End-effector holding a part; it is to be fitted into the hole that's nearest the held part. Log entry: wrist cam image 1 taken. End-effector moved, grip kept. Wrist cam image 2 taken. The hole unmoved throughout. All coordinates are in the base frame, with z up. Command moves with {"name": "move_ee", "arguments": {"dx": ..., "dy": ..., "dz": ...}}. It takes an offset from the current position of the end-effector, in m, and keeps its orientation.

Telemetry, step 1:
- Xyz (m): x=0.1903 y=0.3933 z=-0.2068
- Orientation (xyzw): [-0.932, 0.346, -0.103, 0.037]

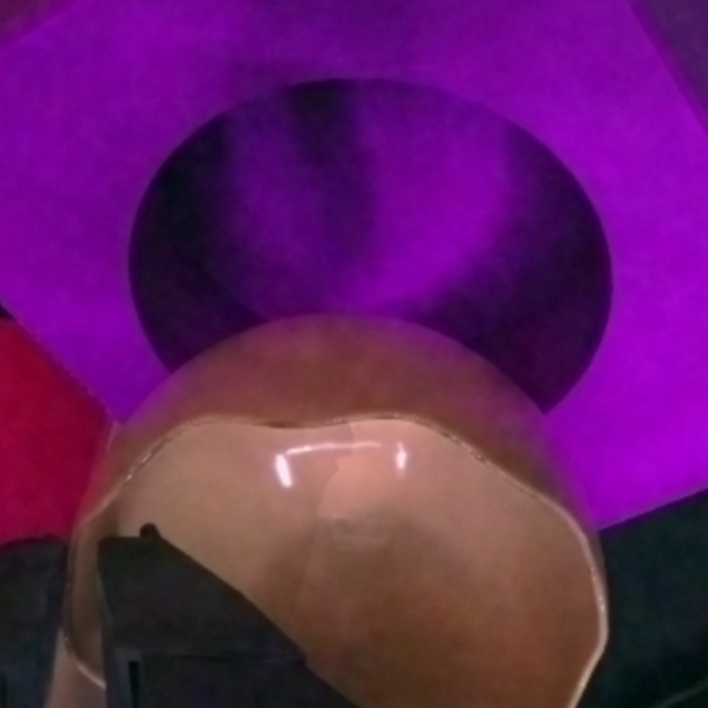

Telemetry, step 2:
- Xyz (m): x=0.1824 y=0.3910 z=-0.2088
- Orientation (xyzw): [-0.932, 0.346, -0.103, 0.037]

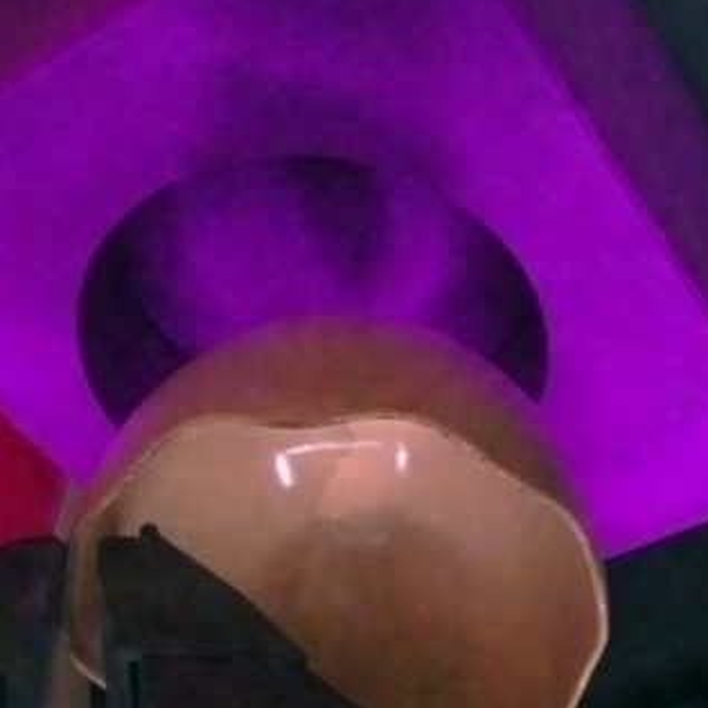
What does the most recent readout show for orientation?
[-0.932, 0.346, -0.103, 0.037]
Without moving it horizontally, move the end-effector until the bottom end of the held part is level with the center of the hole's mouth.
{"name": "move_ee", "arguments": {"dx": 0.0000, "dy": 0.0000, "dz": -0.0022}}
